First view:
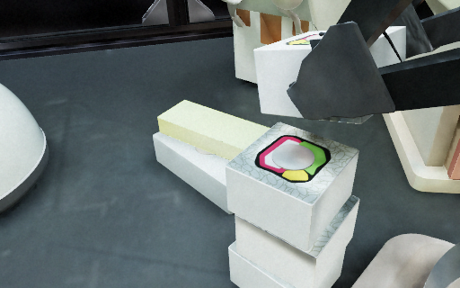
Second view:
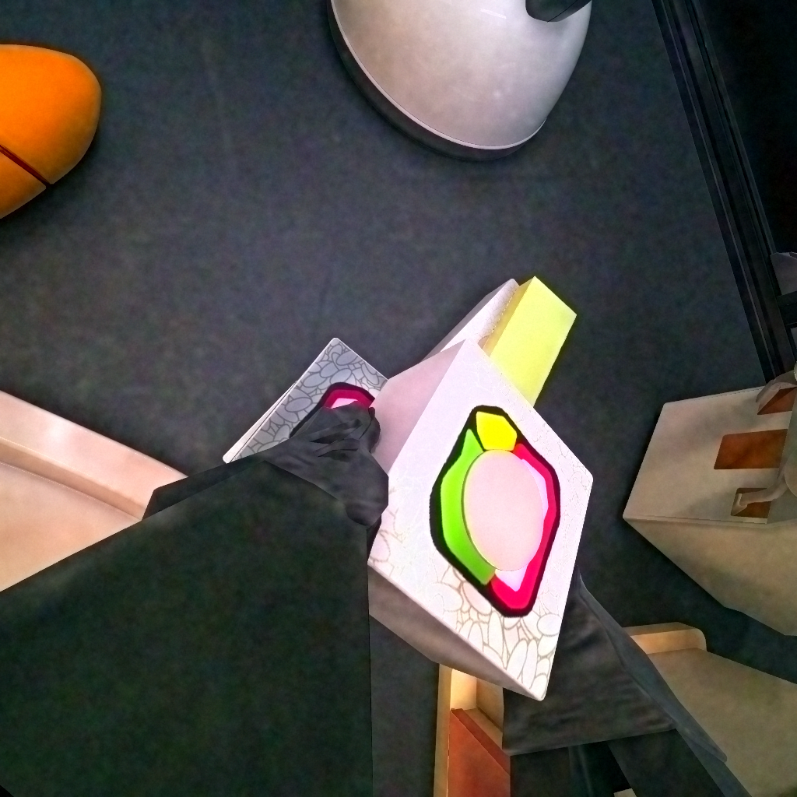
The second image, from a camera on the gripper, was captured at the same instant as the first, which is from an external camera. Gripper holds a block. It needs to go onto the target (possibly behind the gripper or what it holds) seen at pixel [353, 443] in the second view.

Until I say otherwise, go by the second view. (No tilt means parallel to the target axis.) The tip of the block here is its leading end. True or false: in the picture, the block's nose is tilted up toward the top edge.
False

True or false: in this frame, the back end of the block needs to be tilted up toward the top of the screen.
False

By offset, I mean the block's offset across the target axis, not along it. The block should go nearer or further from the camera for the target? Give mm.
Nearer, 5.9 mm.

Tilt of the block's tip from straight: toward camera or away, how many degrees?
Toward, 13°

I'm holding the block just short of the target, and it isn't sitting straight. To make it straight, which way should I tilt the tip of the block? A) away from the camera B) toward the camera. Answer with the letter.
A

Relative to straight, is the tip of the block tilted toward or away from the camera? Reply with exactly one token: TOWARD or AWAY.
TOWARD

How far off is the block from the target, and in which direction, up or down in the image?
13.5 mm down

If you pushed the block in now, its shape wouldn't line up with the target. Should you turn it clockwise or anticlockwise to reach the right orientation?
Turn it anticlockwise.

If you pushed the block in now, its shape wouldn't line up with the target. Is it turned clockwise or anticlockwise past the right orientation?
It's turned clockwise past it.
